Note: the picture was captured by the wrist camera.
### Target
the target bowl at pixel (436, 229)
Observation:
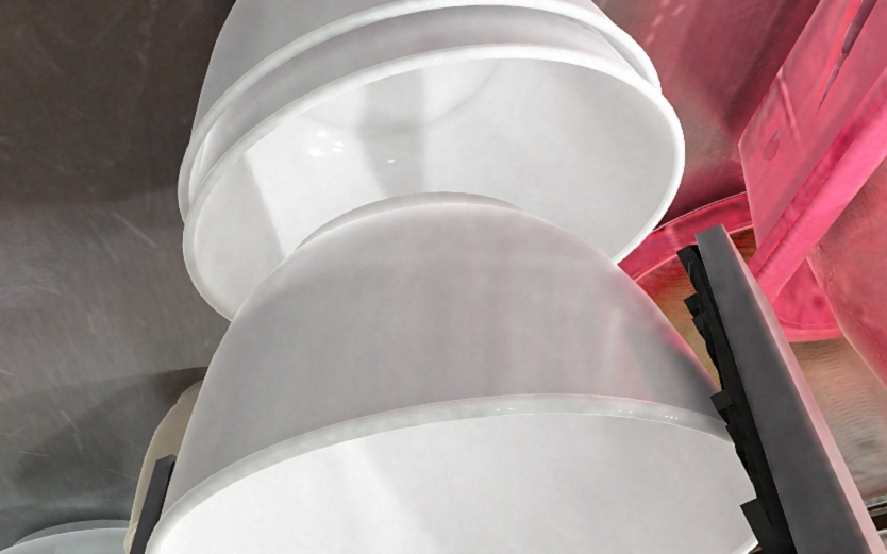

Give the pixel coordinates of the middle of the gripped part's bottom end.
[419, 283]

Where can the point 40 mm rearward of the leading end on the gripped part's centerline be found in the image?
[453, 496]

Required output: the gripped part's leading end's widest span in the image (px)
286 px

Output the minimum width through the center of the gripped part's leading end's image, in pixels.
164 px

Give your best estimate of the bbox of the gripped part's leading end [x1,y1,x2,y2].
[277, 189, 562, 357]

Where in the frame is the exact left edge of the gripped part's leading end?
[281, 309]

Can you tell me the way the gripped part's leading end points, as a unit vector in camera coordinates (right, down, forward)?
[-0.08, -0.77, 0.63]

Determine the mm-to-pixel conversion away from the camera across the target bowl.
2.9

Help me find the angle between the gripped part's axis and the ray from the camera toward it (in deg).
55°

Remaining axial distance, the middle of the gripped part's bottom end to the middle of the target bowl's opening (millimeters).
10 mm

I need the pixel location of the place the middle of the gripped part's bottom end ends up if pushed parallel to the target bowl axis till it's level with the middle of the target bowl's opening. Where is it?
[408, 237]

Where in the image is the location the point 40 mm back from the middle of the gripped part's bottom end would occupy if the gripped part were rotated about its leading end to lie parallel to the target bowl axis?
[474, 500]

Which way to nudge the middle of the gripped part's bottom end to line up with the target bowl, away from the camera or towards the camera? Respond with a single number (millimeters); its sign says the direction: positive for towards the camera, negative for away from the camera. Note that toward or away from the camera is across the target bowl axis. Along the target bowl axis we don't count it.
0

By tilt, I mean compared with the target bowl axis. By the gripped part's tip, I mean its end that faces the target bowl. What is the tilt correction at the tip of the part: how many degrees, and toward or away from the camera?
5° toward the camera

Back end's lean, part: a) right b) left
b

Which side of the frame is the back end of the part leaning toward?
Left

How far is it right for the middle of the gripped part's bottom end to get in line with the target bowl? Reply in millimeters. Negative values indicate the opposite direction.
5

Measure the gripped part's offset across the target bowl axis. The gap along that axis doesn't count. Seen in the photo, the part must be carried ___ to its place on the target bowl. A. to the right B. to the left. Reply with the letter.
A
